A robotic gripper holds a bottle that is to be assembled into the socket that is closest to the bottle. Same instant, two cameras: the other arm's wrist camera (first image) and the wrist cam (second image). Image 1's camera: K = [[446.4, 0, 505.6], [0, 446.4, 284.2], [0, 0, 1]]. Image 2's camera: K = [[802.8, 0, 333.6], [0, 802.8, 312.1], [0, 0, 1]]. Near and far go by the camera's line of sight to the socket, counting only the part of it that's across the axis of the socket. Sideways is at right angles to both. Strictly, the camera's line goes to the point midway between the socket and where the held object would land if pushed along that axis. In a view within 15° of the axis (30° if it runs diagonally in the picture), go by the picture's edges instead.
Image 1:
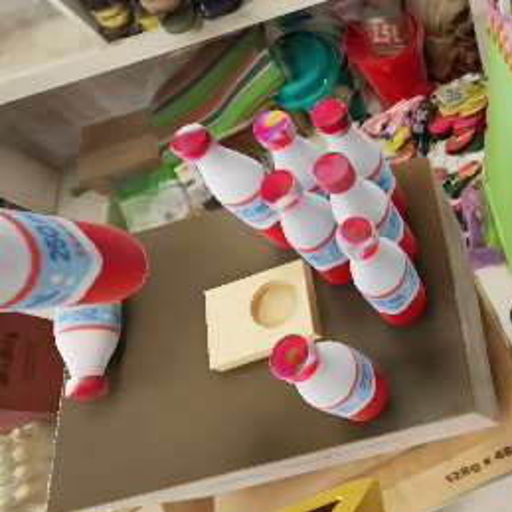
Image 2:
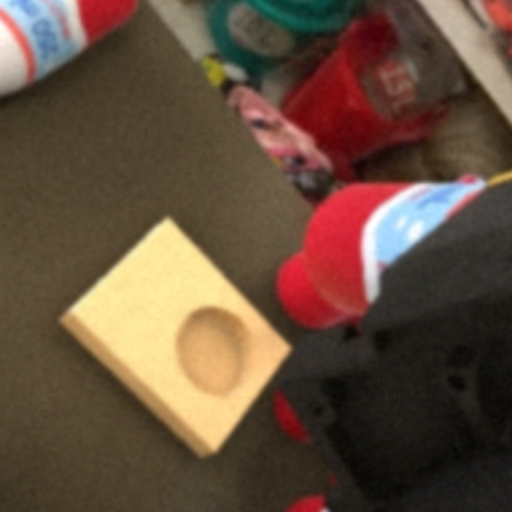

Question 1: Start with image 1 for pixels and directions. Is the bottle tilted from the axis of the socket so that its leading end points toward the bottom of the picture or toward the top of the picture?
up
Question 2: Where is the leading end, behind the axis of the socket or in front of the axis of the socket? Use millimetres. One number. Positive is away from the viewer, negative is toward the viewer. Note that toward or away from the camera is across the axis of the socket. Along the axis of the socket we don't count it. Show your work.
Image 1: leading end at (108, 264), socket at (273, 303)
Image 2: leading end at (356, 247), socket at (217, 350)
Let g be the gap along the axis, d the offset away from image 1's camera, and s the offset downward in image 1
s ≈ 23.2 mm
In image 1 it looks 90.0 mm out along the axis: 0.62 g + 0.79 d - 0.03 s = 90.0
In image 2 it looks -10.9 mm across the axis (down is positive): -0.94 d - 0.35 s = -10.9
Solving: g = 142.5 mm, d = 3.0 mm
Answer: 3.0
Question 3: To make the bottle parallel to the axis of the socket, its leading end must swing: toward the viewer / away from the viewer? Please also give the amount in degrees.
toward, 25 deg
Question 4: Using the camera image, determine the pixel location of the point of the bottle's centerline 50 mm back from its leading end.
(39, 261)
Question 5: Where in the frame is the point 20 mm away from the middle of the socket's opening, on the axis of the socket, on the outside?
(260, 296)
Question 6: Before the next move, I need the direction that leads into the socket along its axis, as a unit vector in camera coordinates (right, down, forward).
[0.11, 0.34, 0.93]
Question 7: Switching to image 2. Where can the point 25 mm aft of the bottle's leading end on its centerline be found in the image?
(392, 252)
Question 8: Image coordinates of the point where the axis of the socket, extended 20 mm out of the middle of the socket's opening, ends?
(237, 340)
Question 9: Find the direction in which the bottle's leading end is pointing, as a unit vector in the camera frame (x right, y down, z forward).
[-0.45, -0.14, 0.88]
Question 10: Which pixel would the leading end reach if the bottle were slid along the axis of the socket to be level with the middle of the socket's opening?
(175, 346)
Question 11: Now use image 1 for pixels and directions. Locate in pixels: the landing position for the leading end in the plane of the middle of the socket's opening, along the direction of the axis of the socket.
(257, 324)
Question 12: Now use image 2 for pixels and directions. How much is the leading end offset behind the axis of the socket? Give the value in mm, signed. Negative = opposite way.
-20.5
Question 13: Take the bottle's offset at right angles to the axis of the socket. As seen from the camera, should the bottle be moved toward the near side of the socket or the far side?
far
